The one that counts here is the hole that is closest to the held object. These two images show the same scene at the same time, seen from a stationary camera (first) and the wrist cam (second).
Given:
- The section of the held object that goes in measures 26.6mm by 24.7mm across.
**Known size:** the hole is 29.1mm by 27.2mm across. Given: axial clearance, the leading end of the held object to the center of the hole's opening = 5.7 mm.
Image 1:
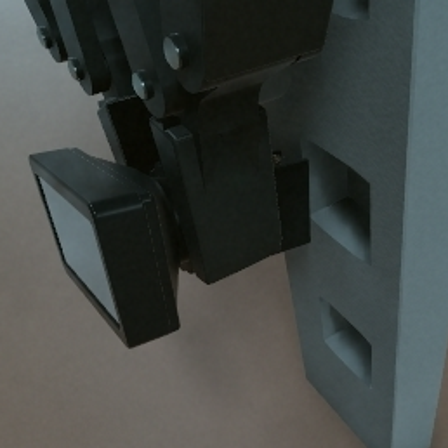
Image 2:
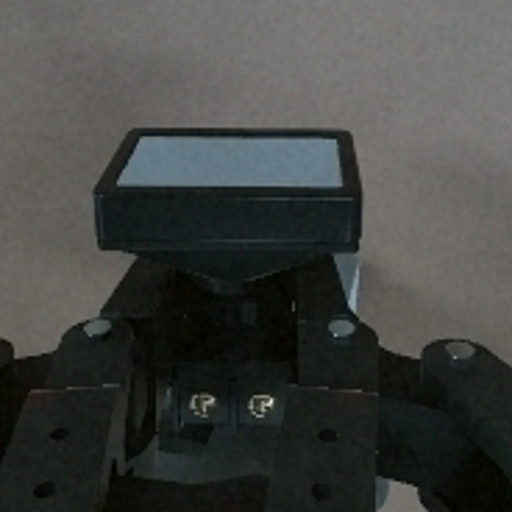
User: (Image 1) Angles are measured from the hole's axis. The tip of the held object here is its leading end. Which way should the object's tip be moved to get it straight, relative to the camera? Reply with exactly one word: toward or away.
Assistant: toward

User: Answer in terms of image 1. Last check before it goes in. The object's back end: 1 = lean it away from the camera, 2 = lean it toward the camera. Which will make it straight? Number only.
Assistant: 1

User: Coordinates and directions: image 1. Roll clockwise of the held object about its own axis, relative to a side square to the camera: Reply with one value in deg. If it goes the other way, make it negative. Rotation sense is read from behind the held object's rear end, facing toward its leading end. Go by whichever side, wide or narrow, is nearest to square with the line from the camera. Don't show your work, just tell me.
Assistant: 21

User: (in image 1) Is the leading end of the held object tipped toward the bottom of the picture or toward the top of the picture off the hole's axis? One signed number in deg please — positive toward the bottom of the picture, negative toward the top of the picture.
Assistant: 9

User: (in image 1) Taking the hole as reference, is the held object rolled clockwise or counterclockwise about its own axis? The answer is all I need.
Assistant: counterclockwise

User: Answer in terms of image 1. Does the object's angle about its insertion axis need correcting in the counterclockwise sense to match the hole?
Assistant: No.

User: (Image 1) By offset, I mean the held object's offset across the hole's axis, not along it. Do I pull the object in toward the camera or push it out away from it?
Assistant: Pull it in toward the camera, 16.1 mm.

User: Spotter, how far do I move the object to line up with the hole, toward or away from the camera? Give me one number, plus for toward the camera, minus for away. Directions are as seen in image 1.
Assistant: +16.1 mm
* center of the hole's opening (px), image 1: (335, 202)
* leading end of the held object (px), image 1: (282, 190)
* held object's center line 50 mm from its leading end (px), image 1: (111, 236)
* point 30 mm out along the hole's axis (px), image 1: (238, 252)
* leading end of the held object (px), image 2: (238, 394)
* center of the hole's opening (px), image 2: (156, 410)
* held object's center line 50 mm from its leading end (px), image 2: (234, 196)
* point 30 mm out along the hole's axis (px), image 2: (166, 282)
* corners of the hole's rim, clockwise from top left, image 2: (122, 369), (233, 391), (198, 459), (70, 431)
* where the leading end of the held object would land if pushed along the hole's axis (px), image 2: (236, 418)
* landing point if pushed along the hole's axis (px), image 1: (298, 182)

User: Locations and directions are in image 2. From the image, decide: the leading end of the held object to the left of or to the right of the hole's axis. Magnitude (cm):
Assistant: right, 1.84 cm

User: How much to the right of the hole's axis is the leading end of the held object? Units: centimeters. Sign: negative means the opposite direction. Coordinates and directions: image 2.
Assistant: 1.84
